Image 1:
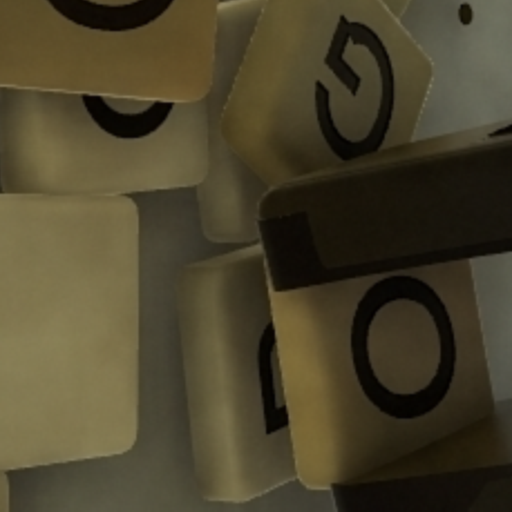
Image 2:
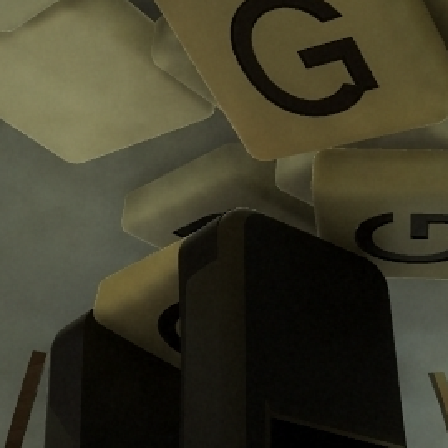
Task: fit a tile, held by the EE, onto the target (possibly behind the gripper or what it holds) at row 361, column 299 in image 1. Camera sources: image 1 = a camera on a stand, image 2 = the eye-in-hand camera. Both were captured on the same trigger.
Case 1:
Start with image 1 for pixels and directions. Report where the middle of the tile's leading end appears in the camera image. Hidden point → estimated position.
(363, 349)
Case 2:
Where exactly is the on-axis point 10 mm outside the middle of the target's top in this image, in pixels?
(402, 365)
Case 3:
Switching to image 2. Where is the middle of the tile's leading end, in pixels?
(223, 295)
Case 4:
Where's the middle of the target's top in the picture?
(236, 238)
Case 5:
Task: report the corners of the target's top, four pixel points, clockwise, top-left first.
(113, 230), (230, 175), (360, 246), (241, 291)
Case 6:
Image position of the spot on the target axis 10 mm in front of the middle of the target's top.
(226, 324)
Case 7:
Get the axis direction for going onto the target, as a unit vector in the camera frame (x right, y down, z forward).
[0.06, -0.83, 0.55]
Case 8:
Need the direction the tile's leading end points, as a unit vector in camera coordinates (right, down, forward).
[0.06, -0.69, 0.72]
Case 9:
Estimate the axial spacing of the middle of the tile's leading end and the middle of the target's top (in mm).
8.1 mm
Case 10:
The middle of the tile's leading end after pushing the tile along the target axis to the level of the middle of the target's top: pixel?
(231, 225)
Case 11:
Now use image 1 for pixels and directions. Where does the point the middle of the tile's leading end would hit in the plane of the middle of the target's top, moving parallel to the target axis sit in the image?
(280, 346)
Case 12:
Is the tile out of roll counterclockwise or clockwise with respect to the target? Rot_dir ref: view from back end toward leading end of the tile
clockwise
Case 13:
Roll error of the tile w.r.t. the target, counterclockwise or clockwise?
clockwise
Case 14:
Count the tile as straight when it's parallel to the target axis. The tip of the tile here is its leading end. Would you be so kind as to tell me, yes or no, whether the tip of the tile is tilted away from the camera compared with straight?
Yes
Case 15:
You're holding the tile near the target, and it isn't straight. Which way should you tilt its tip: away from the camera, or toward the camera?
toward
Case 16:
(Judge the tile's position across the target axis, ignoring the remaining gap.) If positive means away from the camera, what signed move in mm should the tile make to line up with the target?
+2.7 mm
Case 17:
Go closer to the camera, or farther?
Farther.
